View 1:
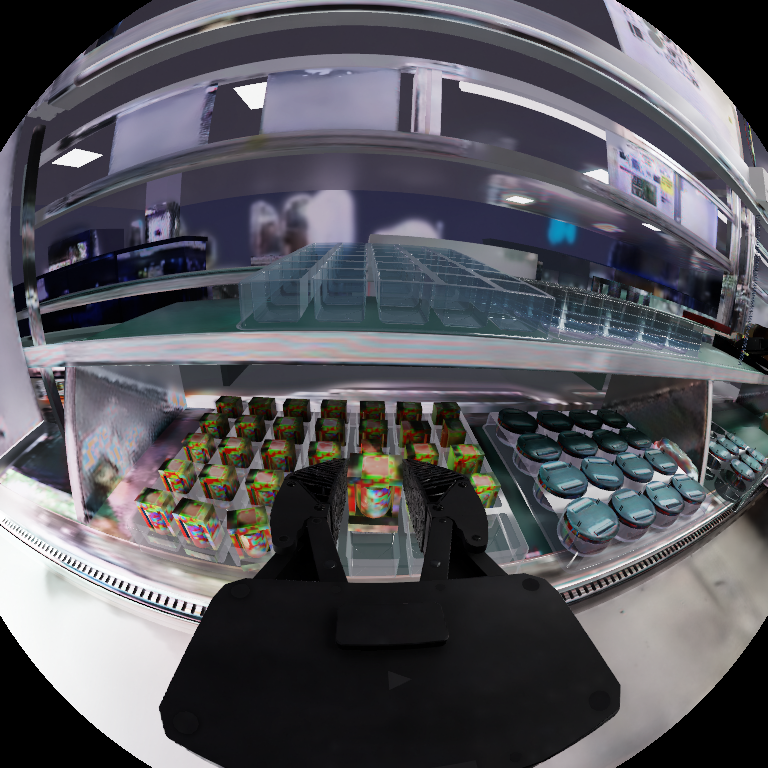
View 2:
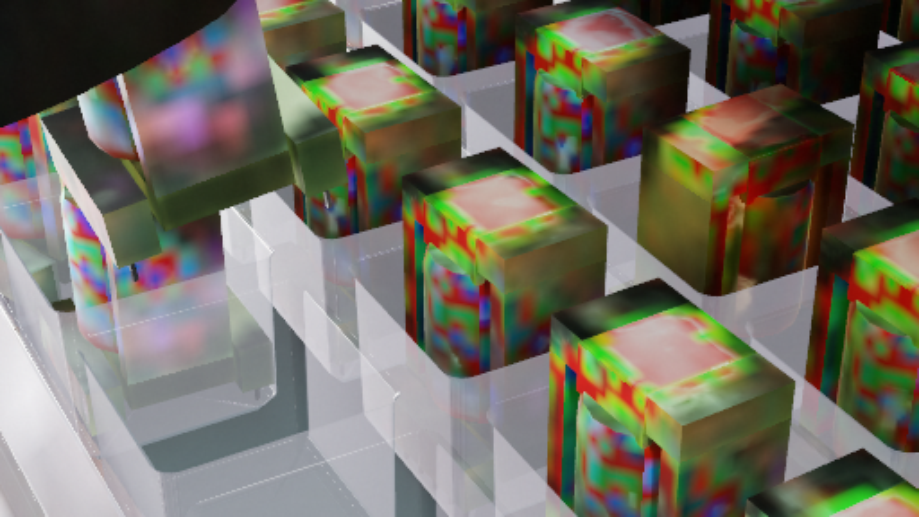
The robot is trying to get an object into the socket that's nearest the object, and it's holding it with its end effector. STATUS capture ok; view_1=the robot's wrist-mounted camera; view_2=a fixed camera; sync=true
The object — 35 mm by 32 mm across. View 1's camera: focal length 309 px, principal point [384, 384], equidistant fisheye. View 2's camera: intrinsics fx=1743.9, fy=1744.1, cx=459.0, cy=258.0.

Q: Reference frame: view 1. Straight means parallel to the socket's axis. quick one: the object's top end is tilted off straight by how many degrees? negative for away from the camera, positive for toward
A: +8°
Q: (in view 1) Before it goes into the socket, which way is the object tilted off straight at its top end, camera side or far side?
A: Camera side
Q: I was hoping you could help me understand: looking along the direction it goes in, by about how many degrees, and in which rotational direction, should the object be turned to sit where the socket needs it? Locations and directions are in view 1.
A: 2° counterclockwise
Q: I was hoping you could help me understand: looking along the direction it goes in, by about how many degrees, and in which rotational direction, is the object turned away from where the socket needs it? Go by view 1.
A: 2° clockwise
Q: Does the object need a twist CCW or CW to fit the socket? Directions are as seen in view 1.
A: It needs a 2° twist CCW.
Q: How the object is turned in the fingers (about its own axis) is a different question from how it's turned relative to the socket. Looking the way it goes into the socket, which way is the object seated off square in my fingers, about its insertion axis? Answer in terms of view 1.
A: Clockwise
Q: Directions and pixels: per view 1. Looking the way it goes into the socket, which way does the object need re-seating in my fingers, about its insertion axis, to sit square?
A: Counterclockwise
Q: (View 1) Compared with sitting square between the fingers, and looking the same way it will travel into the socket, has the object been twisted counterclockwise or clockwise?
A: clockwise
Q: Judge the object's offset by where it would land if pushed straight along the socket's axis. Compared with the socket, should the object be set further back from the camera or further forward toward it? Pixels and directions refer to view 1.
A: Further back
